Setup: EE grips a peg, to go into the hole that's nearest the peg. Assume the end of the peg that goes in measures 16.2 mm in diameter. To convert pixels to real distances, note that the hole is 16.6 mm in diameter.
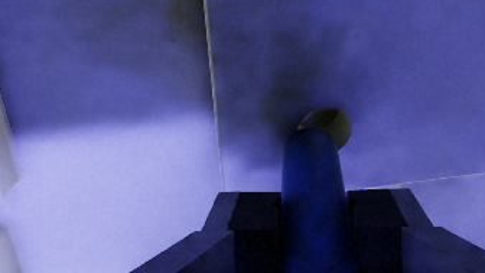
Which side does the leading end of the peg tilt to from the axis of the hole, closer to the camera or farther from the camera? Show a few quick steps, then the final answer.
If it were straight, the peg would be seen about 40° from end-on
It's seen about 38° from end-on
Its tail end leans 40 - 38 = 2° closer to the camera, so its leading end points farther from the camera
=> farther

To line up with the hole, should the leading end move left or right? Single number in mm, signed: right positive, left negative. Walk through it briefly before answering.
Leading end at (310, 149), hole at (324, 132)
Gap along the axis ≈ 2.3 mm
Pushed straight in, it lands at (309, 144)
Its miss has a component of 18.5 px left
Scale that way ≈ 3.28 px/mm
Offset = 18.5 / 3.28 = 5.6 mm
=> 5.6

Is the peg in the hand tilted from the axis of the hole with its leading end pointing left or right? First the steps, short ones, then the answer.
Leading end at (310, 149)
30 mm back along its center line: (315, 240)
If it were straight, that would be at (334, 240)
The difference has a component of 18.6 px left
At about 4.61 px/mm, that's 18.6 / 4.61 = 4.0 mm
Its tail end leans asin(4.0 / 30) = 8° that way, so its leading end points right
=> right

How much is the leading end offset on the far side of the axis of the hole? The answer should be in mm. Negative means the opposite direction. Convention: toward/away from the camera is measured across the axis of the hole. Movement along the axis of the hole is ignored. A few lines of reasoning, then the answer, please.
Leading end at (310, 149), hole at (324, 132)
Gap along the axis ≈ 2.3 mm
Pushed straight in, it lands at (309, 144)
Its miss has a component of 7.0 px farther from the camera
Scale that way ≈ 2.73 px/mm
Offset = 7.0 / 2.73 = 2.6 mm
=> 2.6
